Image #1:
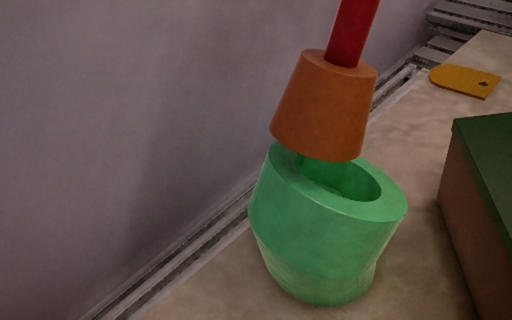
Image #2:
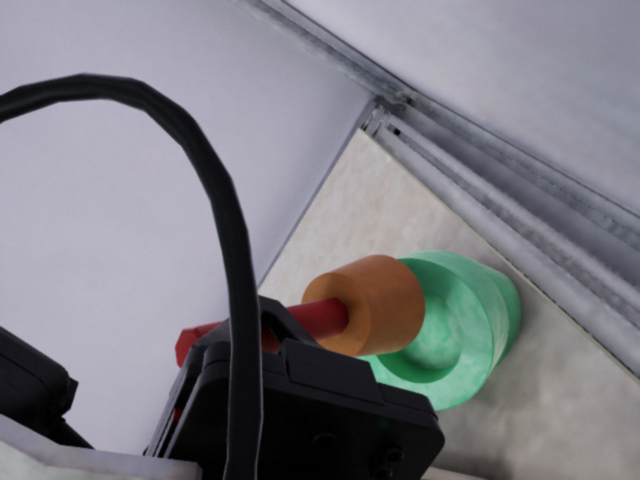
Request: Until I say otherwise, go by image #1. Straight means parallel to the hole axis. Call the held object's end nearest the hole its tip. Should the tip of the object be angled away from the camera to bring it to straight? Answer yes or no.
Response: no

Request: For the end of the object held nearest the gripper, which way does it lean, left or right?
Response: left

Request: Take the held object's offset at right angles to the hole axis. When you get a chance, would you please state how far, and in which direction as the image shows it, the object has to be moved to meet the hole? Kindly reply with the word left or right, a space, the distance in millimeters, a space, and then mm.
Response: right 25 mm

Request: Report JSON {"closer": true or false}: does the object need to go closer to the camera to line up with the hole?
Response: {"closer": false}

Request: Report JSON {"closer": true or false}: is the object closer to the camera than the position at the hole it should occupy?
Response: {"closer": true}
